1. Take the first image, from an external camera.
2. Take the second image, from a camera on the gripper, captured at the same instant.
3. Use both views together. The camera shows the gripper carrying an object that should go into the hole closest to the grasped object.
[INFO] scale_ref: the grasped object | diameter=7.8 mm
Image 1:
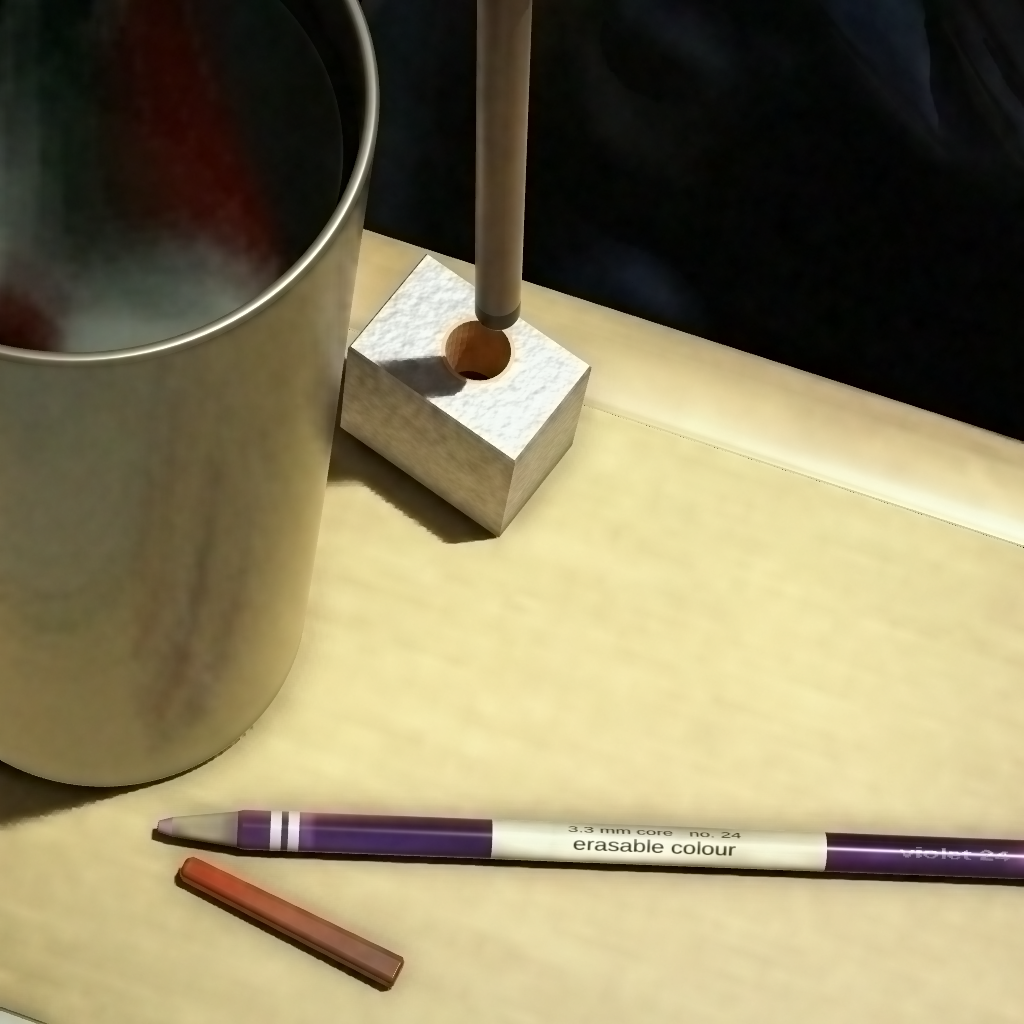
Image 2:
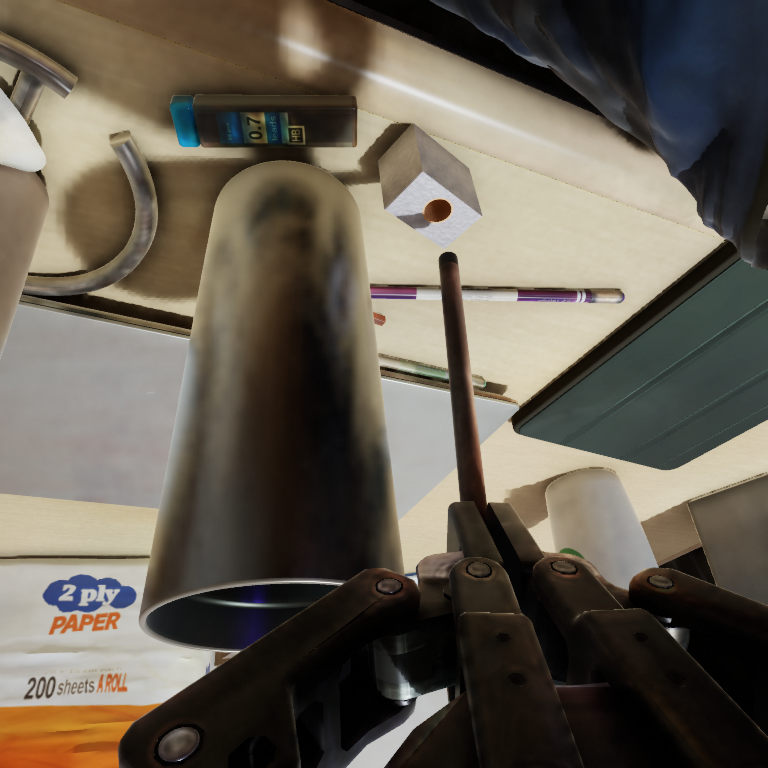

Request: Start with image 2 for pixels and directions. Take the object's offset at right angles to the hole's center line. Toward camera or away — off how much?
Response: 4.4 mm away from the camera.

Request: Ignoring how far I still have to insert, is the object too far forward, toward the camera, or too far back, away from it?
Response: It's too far back.

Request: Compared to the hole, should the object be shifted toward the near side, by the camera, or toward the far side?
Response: Toward the near side, 4.4 mm.

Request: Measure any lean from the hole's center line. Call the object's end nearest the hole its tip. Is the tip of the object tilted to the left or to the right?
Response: The tip is tilted to the right.
